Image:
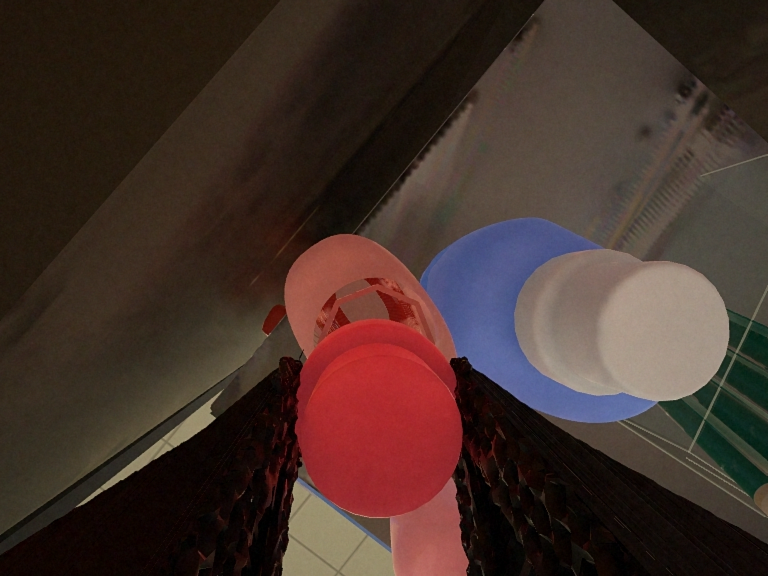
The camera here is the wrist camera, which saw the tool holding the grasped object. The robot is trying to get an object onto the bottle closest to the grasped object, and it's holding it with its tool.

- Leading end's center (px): [375, 396]
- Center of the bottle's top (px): [376, 342]
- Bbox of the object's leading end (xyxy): [297, 319, 451, 473]
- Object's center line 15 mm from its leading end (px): [378, 416]
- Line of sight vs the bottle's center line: 9°
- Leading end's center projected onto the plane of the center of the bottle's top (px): [373, 385]
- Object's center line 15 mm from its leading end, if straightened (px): [379, 417]
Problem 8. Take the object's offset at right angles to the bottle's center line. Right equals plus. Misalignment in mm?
-1 mm
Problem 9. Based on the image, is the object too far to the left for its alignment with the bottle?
Yes
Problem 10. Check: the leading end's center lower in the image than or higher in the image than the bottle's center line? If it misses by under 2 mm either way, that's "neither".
Lower
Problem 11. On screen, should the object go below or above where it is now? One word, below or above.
above
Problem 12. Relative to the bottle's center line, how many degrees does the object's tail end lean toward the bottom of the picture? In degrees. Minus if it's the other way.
-1
